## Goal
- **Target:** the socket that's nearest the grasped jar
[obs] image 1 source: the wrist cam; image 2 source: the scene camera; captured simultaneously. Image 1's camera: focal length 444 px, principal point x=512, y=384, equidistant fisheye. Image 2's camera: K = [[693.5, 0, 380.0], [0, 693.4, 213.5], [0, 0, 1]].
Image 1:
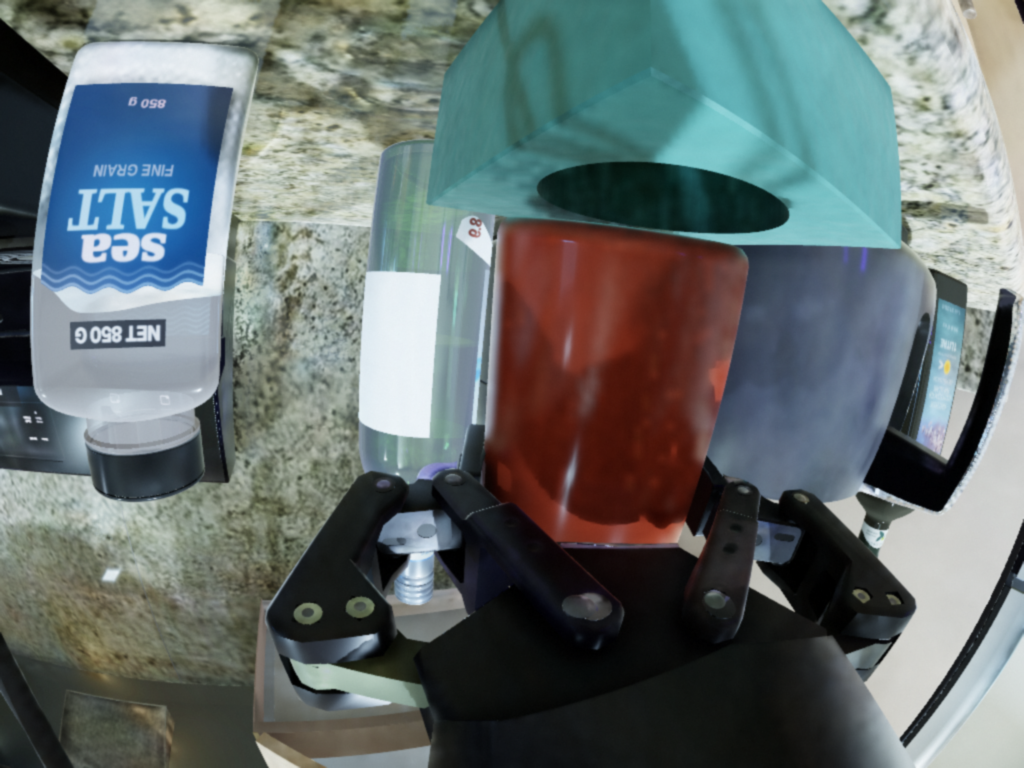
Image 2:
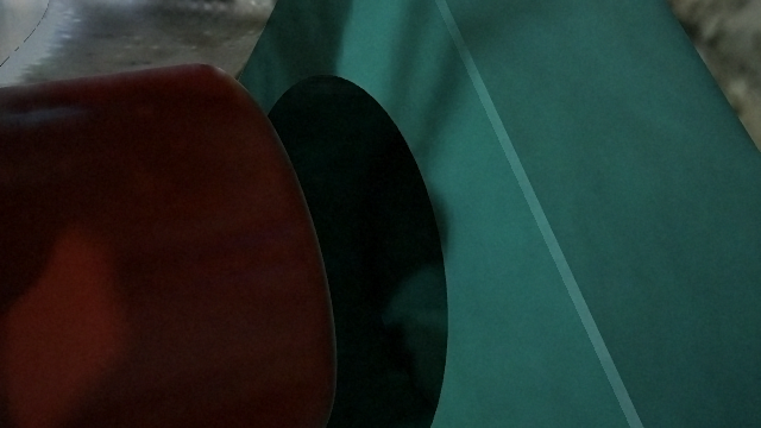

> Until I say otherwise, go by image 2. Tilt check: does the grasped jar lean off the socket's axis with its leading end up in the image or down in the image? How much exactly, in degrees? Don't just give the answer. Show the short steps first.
Leading end at x=255, y=257
30 mm back along its center line: x=84, y=303
If it were straight, that would be at x=82, y=275
The difference has a component of 28.0 px down in the image
At about 6.15 px/mm, that's 28.0 / 6.15 = 4.6 mm
Its tail end leans asin(4.6 / 30) = 9° that way, so its leading end points up in the image
Answer: 9 degrees up
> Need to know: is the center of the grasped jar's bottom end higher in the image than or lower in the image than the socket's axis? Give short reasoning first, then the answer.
Leading end at x=255, y=257, socket at x=319, y=279
Gap along the axis ≈ 8.0 mm
Pushed straight in, it lands at x=294, y=253
Its miss has a component of 29.2 px up in the image
Scale that way ≈ 5.39 px/mm
Offset = 29.2 / 5.39 = 5.4 mm
Answer: higher
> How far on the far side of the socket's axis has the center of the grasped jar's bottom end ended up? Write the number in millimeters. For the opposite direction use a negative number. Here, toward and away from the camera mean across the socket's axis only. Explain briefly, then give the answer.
Image 2: leading end at x=255, y=257, socket at x=319, y=279
Image 1: leading end at x=625, y=227, socket at x=662, y=205
Let g be the gap along the axis, d the offset away from image 2's camera, and s the offset downward in image 2
s ≈ -5.4 mm
In image 2 it looks 11.1 mm out along the axis: 0.88 g + 0.47 d + 0.01 s = 11.1
In image 1 it looks -10.2 mm across the axis (right is positive): -0.91 d + 0.42 s = -10.2
Solving: g = 8.0 mm, d = 8.7 mm
Answer: 8.7
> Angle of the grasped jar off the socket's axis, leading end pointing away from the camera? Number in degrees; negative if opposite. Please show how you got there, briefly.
If it were straight, the grasped jar would be seen about 67° from end-on
It's seen about 73° from end-on
Its tail end leans 73 - 67 = 6° away from the camera, so its leading end points toward the camera
Answer: -6
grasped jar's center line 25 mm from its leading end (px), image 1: x=615, y=311
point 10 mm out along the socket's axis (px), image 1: x=660, y=238
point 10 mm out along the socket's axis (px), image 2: x=268, y=286
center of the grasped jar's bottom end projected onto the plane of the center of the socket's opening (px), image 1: x=627, y=200
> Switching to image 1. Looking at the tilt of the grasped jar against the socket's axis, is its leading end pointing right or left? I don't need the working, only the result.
right
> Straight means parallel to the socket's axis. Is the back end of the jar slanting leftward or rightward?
It slants leftward.
